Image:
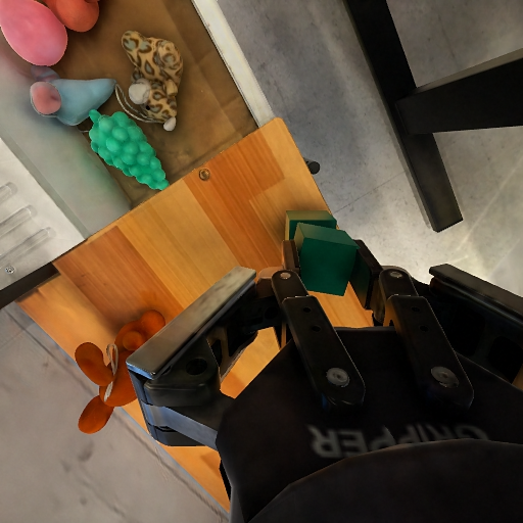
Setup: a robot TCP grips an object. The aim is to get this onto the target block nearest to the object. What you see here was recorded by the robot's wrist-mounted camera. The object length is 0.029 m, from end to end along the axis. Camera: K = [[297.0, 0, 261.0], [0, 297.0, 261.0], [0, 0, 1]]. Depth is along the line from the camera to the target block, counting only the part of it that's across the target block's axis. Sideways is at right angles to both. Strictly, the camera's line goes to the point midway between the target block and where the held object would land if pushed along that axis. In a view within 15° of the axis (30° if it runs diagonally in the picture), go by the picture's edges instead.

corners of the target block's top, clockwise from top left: [289, 219], [337, 219], [333, 265], [287, 265]
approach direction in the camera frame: [0.00, -0.37, 0.93]
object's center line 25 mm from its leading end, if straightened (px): [323, 264]

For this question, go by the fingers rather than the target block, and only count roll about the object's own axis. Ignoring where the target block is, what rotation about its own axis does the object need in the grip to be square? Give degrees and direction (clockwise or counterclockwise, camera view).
11.9° counterclockwise

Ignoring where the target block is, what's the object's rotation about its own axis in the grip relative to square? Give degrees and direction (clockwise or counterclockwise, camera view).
11.9° clockwise
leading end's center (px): [315, 248]

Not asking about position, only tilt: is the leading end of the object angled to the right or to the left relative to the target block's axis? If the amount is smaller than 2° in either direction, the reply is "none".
none

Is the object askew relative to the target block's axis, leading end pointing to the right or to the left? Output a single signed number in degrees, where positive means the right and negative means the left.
0.5
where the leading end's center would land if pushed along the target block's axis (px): [313, 245]

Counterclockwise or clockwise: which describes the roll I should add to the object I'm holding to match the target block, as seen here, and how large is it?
Counterclockwise, 10.5°.

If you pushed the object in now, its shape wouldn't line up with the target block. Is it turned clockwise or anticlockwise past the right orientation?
It's turned clockwise past it.

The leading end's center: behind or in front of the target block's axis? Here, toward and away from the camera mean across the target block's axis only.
behind

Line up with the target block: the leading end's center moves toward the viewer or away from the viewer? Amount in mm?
toward, 1.8 mm
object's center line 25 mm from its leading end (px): [323, 265]
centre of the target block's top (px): [311, 243]
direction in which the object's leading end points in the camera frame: [0.00, -0.39, 0.92]

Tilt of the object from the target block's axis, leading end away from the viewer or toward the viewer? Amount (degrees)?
toward, 0.9°

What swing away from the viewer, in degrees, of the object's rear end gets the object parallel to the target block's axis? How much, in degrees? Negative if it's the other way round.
-0.9
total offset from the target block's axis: 1.8 mm
